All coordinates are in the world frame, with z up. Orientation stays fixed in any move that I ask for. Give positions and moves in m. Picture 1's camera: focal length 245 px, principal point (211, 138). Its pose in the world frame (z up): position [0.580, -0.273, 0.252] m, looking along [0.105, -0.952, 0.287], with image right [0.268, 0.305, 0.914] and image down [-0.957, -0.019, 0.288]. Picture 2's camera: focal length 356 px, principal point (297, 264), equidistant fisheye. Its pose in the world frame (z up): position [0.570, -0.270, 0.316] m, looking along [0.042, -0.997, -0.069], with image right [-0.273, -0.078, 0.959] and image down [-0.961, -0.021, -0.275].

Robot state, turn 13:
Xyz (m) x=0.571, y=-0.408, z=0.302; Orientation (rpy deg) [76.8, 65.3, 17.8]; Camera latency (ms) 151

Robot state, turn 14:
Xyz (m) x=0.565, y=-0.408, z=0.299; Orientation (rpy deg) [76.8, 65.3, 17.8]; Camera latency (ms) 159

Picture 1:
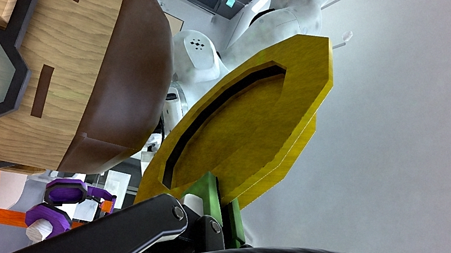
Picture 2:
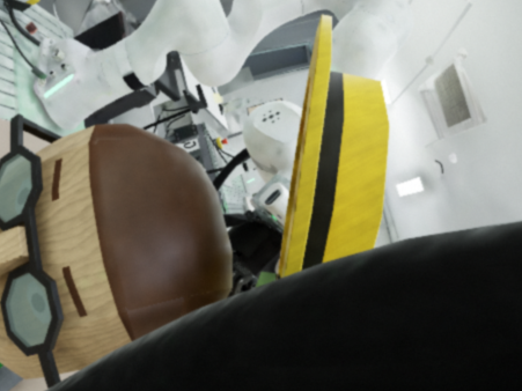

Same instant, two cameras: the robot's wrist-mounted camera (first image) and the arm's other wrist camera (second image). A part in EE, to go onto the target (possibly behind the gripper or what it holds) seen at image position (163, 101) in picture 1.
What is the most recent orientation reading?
[76.8, 65.3, 17.8]

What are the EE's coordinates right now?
x=0.565, y=-0.408, z=0.299

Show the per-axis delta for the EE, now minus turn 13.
x=-0.006, y=0.000, z=-0.003
